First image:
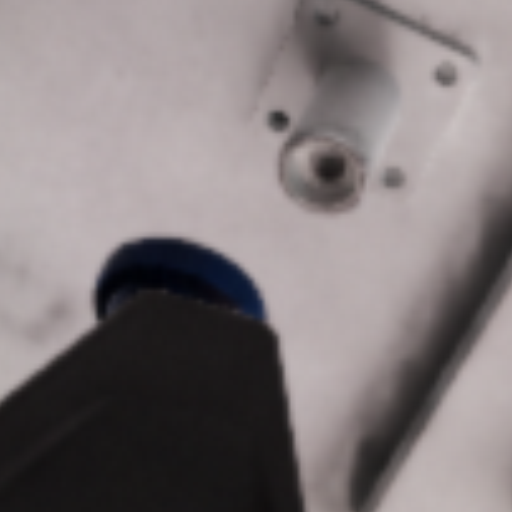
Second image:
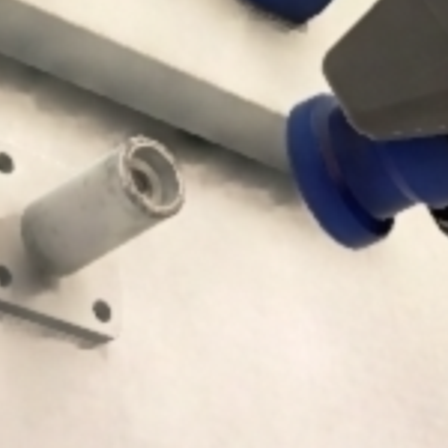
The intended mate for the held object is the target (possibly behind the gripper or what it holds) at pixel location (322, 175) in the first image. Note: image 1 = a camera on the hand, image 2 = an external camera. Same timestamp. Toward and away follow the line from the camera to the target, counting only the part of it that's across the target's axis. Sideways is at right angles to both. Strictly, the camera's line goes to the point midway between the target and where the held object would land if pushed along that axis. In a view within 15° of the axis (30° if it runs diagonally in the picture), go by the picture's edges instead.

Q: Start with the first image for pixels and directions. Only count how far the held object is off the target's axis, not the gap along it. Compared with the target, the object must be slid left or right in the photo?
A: Right

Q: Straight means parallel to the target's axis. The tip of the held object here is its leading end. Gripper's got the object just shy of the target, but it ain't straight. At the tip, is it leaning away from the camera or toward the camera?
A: Toward

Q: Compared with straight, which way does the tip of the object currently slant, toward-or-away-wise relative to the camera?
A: Toward the camera

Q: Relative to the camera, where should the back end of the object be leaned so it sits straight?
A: Toward the camera

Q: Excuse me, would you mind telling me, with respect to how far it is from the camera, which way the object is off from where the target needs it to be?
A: Too far from the camera
